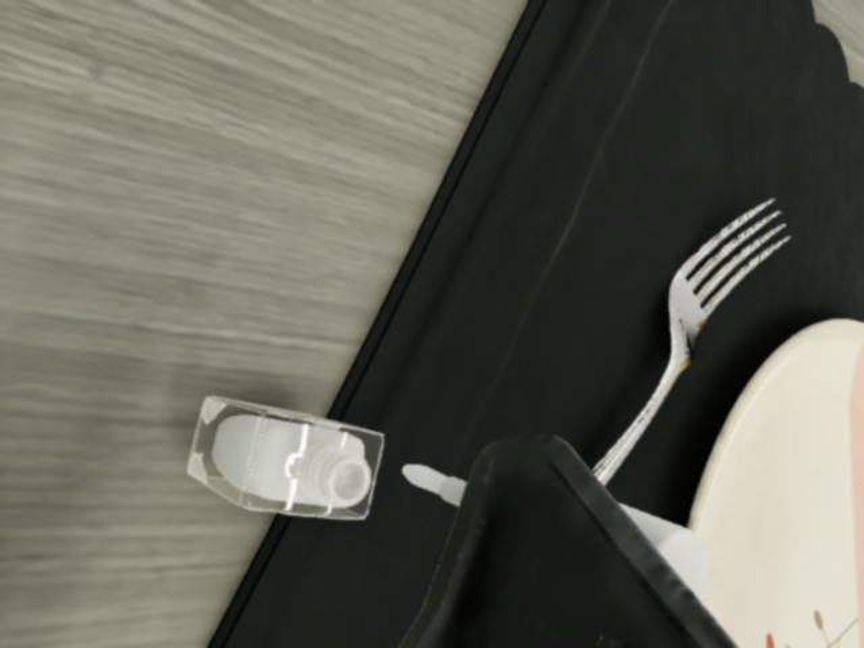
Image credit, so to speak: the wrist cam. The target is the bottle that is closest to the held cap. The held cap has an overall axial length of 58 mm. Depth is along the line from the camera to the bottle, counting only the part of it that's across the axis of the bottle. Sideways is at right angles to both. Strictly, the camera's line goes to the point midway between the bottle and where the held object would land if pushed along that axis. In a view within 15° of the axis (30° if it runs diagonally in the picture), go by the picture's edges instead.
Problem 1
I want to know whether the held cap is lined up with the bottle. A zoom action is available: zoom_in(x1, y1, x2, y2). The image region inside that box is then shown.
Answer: zoom_in(300, 360, 500, 560)
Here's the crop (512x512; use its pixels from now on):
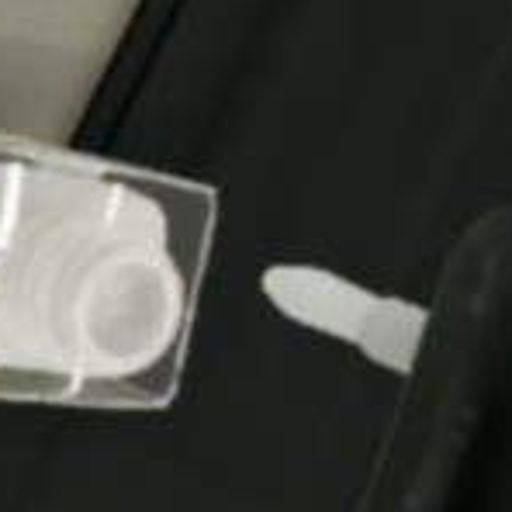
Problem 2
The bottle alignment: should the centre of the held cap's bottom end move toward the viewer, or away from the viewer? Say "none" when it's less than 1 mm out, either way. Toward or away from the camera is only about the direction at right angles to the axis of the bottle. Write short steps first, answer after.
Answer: Leading end at [276, 280], bottle at [129, 310]
Gap along the axis ≈ 15.8 mm
Pushed straight in, it lands at [158, 240]
Its miss has a component of 2.0 px away from the viewer
Scale that way ≈ 10.58 px/mm
Offset = 2.0 / 10.58 = 0.2 mm
=> none
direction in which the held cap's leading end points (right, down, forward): [-0.62, -0.13, 0.77]
